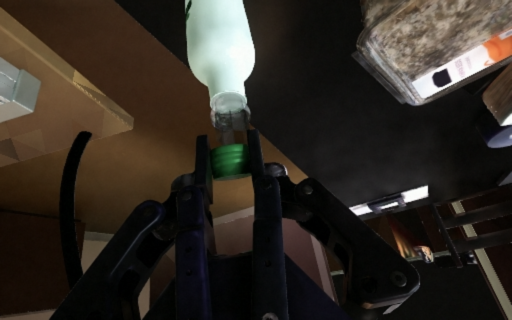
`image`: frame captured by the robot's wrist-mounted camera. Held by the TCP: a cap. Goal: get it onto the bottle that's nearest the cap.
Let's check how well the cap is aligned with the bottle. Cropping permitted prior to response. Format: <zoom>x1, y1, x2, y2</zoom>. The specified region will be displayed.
<zoom>190, 100, 290, 200</zoom>
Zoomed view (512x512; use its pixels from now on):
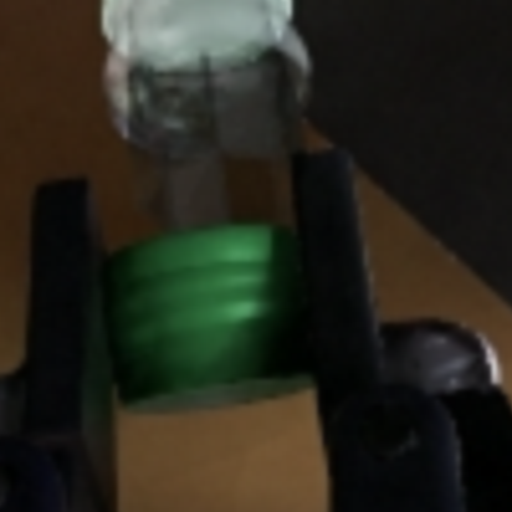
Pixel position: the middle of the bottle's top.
[224, 196]
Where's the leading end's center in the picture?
[206, 250]
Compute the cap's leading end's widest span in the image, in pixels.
215
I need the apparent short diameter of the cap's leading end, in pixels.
48
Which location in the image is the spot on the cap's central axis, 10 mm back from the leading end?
[217, 333]
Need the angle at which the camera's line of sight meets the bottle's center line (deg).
59
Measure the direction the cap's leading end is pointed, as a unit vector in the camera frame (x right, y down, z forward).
[-0.15, -0.98, 0.16]
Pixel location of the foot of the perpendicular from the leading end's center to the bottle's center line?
[231, 246]
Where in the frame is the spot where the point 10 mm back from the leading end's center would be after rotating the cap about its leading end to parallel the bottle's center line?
[215, 326]
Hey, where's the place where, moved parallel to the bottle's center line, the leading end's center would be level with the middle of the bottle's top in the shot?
[199, 199]
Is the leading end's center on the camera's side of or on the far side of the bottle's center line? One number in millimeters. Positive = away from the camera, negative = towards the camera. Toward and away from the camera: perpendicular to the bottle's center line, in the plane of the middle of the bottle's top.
0.1
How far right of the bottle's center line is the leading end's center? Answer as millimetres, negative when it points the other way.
-3.0
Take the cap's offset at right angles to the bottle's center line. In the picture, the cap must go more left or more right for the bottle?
More right
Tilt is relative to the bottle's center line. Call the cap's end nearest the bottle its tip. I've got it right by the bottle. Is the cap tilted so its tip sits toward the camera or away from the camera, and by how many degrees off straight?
Tip toward the camera, 17°
